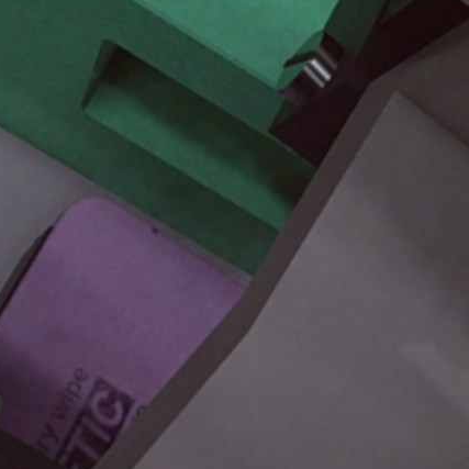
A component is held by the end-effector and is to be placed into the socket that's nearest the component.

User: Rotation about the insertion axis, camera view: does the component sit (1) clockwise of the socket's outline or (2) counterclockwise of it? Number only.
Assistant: 1
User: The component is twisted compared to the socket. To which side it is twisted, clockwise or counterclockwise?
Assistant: Clockwise
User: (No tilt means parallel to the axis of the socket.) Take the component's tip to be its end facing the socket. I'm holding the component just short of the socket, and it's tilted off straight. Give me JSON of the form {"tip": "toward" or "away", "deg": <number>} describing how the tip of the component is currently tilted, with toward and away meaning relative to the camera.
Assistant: {"tip": "away", "deg": 3.4}
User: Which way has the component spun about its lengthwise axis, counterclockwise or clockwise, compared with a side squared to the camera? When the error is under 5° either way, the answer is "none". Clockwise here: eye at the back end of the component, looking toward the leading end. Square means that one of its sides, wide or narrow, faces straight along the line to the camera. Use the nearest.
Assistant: clockwise
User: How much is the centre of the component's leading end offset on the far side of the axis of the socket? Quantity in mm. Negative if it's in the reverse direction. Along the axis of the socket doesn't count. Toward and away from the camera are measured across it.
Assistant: 22.9
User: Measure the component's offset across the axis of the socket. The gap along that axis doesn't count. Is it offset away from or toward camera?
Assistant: Away
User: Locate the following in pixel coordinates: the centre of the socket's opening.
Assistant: [211, 150]
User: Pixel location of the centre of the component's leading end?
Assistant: [164, 257]
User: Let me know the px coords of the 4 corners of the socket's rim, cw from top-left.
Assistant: [104, 36], [368, 199], [298, 241], [77, 108]
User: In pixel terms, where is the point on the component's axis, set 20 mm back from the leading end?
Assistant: [121, 338]
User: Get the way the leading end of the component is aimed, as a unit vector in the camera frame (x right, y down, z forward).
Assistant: [0.43, -0.82, 0.38]
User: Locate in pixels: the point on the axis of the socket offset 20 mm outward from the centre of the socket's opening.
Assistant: [164, 236]
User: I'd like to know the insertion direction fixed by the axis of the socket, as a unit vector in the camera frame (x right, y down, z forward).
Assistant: [0.45, -0.83, 0.32]
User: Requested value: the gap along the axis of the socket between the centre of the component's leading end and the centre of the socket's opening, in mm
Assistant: 16.0
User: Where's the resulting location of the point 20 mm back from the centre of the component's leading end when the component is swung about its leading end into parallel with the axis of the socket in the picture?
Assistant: [120, 339]
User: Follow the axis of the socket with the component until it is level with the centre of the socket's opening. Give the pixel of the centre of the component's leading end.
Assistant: [197, 196]
